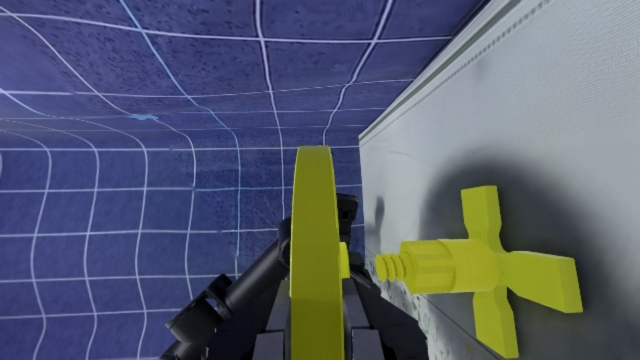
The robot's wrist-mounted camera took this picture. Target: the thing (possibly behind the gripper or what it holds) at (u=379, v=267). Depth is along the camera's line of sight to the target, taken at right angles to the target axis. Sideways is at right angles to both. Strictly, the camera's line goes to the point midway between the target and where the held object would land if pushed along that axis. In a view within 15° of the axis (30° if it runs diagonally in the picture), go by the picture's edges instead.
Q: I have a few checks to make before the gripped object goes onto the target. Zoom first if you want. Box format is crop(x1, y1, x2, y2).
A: crop(300, 220, 420, 340)
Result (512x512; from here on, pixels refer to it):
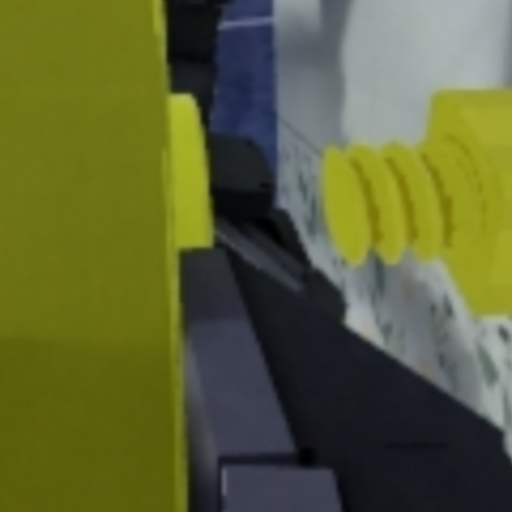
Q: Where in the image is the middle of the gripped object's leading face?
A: (197, 209)
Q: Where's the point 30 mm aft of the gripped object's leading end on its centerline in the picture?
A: (35, 213)
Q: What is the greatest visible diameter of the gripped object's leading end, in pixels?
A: 239 px
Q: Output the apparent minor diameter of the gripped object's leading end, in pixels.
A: 25 px
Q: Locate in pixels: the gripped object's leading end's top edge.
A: (190, 94)
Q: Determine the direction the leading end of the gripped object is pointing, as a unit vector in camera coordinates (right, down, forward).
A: [1.00, -0.02, 0.02]
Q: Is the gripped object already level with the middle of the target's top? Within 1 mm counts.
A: No
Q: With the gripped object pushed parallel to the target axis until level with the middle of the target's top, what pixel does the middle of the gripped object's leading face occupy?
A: (342, 203)
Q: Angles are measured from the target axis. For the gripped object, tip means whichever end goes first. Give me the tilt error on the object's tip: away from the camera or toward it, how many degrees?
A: Toward the camera, 3.5°
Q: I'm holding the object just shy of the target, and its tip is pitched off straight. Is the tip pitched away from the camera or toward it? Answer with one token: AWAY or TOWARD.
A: TOWARD
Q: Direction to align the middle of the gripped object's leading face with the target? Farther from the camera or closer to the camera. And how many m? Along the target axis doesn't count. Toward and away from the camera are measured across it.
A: Unclear from this view: probably between 0.006 m closer and 0.006 m farther. I'd look again from closer, or from another side.
